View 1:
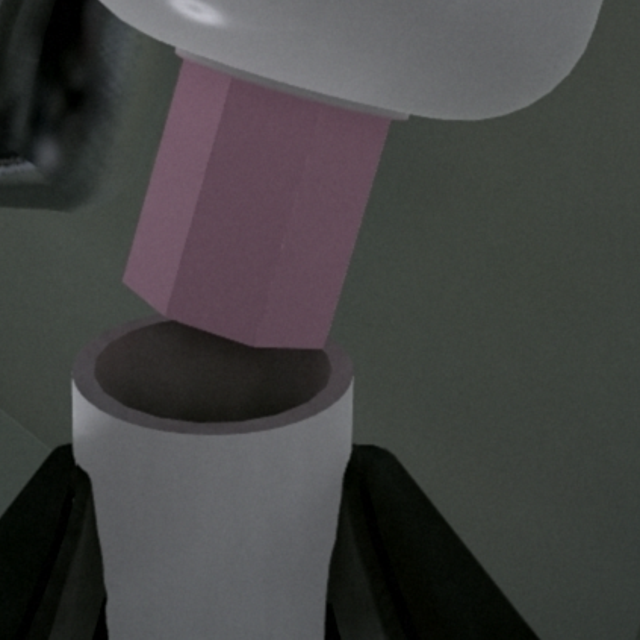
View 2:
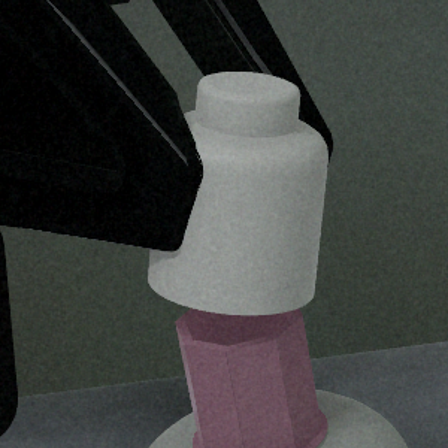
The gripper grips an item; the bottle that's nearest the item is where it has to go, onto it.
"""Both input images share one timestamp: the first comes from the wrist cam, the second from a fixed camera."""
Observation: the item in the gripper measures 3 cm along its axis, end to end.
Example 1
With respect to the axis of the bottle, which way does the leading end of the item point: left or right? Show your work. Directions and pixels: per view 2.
Leading end at (231, 284)
20 mm back along its center line: (243, 149)
If it were straight, that would be at (207, 157)
The difference has a component of 37.0 px right
At about 7.25 px/mm, that's 37.0 / 7.25 = 5.1 mm
Its back end leans asin(5.1 / 20) = 15° that way, so its leading end points left
Final answer: Left
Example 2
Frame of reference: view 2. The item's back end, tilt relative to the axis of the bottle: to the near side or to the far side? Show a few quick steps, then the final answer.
If it were straight, the item would be seen about 63° from end-on
It's seen about 70° from end-on
Its back end leans 70 - 63 = 7° to the far side, so its leading end points to the near side
Final answer: Far side
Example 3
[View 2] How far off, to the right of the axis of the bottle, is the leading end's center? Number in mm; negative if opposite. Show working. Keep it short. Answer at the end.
Leading end at (231, 284), bottle at (238, 317)
Gap along the axis ≈ 5.2 mm
Pushed straight on, it lands at (237, 317)
Its miss has a component of 0.8 px left
Scale that way ≈ 7.04 px/mm
Offset = 0.8 / 7.04 = 0.1 mm
Final answer: -0.1
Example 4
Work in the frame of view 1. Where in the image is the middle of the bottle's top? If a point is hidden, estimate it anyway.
(229, 304)
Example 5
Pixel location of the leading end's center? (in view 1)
(213, 364)
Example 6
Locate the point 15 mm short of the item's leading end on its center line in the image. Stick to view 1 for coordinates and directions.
(212, 526)
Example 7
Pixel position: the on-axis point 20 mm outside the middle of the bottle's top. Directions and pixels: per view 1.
(167, 525)
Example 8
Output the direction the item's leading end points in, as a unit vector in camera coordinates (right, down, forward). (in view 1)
[0.01, -0.99, -0.17]
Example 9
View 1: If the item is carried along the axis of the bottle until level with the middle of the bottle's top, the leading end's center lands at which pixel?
(229, 305)
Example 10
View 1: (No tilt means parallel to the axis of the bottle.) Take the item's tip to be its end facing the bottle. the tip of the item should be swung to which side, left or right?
right
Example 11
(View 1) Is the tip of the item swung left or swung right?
It's swung left.
